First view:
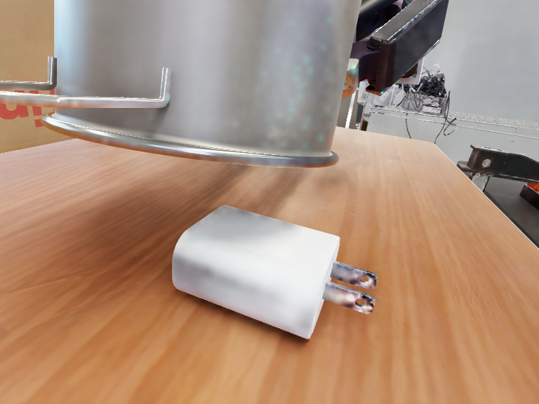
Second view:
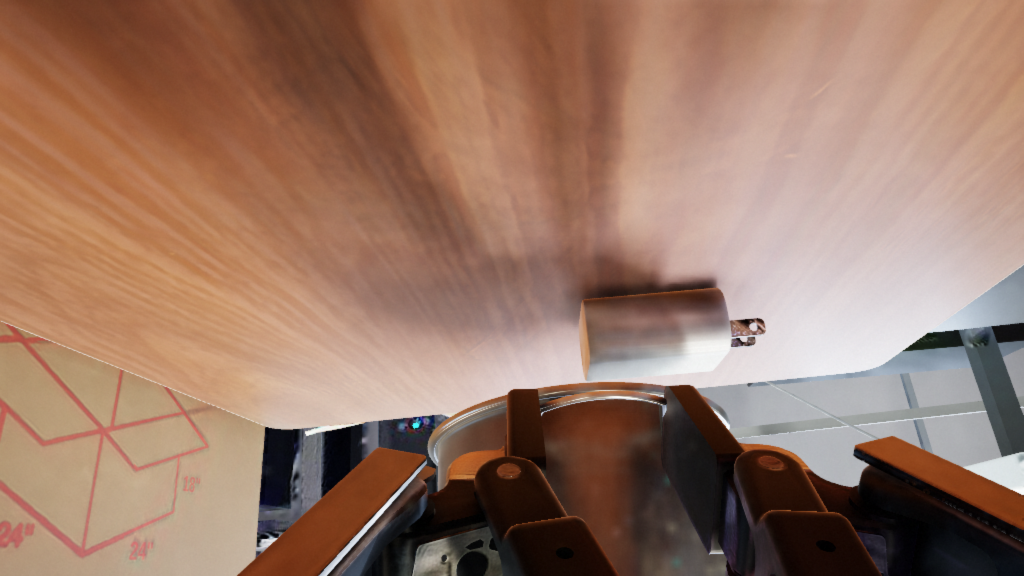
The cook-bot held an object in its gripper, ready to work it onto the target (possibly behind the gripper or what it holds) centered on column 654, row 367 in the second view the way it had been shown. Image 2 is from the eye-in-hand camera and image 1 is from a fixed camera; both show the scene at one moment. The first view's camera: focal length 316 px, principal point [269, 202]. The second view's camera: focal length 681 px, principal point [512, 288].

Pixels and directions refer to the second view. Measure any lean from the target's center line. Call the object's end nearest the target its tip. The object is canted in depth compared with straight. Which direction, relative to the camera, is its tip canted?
Away from the camera
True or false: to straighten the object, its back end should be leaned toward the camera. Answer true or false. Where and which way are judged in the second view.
false
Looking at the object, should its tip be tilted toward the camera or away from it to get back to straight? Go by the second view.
toward
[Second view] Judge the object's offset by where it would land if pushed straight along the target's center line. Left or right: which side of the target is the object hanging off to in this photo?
left
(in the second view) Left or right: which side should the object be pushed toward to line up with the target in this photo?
right
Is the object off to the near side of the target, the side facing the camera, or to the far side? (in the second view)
near
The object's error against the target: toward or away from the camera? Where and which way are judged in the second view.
Toward
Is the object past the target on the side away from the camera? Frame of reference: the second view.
No
